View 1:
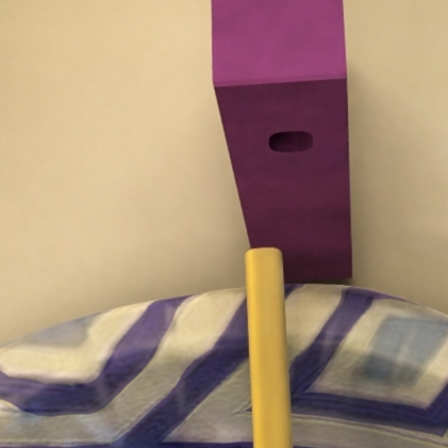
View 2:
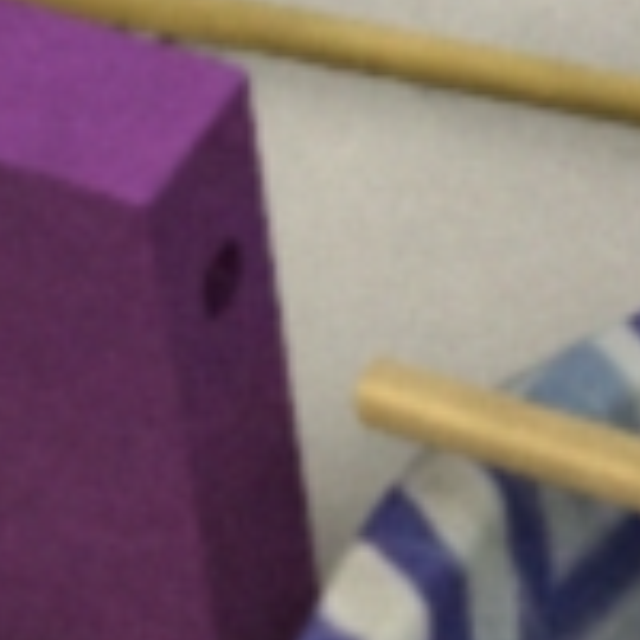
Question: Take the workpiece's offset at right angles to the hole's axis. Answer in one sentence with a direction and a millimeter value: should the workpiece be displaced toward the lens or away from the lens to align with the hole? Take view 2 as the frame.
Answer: It should be displaced 1.1 mm away from the lens.
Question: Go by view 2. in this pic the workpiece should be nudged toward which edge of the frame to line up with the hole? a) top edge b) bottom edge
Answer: a
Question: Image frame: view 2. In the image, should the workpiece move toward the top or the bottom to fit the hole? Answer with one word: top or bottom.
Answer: top
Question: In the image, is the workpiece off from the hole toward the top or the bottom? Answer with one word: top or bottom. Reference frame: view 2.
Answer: bottom
